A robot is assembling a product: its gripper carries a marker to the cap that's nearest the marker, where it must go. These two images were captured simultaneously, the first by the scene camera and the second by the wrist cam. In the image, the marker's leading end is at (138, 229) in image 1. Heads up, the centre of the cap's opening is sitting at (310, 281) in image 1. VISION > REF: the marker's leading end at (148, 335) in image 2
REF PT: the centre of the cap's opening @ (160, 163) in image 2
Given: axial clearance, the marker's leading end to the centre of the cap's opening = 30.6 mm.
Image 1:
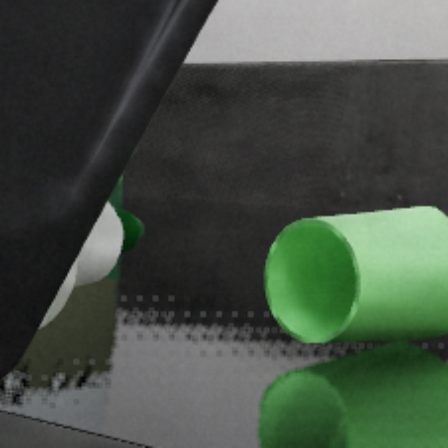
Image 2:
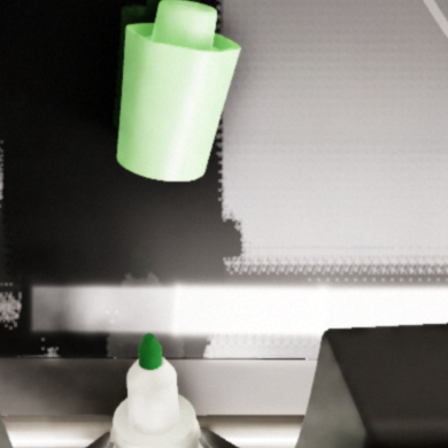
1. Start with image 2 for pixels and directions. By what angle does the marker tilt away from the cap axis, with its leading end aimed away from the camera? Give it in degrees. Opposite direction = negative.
-5

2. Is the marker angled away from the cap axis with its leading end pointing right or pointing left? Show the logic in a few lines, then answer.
Leading end at (148, 335)
20 mm back along its center line: (154, 421)
If it were straight, that would be at (132, 424)
The difference has a component of 21.4 px right
At about 5.26 px/mm, that's 21.4 / 5.26 = 4.1 mm
Its tail end leans asin(4.1 / 20) = 12° that way, so its leading end points left
Answer: Left

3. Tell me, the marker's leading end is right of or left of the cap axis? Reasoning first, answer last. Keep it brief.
Leading end at (148, 335), cap at (160, 163)
Gap along the axis ≈ 30.6 mm
Pushed straight in, it lands at (177, 180)
Its miss has a component of 19.4 px right
Scale that way ≈ 5.85 px/mm
Offset = 19.4 / 5.85 = 3.3 mm
Answer: Right

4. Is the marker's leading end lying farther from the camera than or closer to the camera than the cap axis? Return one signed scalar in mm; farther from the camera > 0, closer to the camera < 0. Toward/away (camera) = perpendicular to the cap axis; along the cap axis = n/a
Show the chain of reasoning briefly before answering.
Image 2: leading end at (148, 335), cap at (160, 163)
Image 1: leading end at (138, 229), cap at (310, 281)
Let g be the gap along the axis, d the offset away from image 2's camera, and s the offset to the right in image 2
s ≈ 3.3 mm
In image 2 it looks 30.9 mm out along the axis: 0.94 g - 0.35 d = 30.9
In image 1 it looks -6.5 mm across the axis (down is positive): 1.0 d - 0.01 s = -6.5
Solving: g = 30.5 mm, d = -6.5 mm
Answer: -6.5
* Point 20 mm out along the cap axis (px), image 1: (195, 289)
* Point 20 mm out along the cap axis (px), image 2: (143, 263)
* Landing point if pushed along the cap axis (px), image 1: (327, 226)

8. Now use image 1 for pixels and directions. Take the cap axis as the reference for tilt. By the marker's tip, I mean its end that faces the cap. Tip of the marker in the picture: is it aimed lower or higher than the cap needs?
higher

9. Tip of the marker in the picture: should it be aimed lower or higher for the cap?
lower
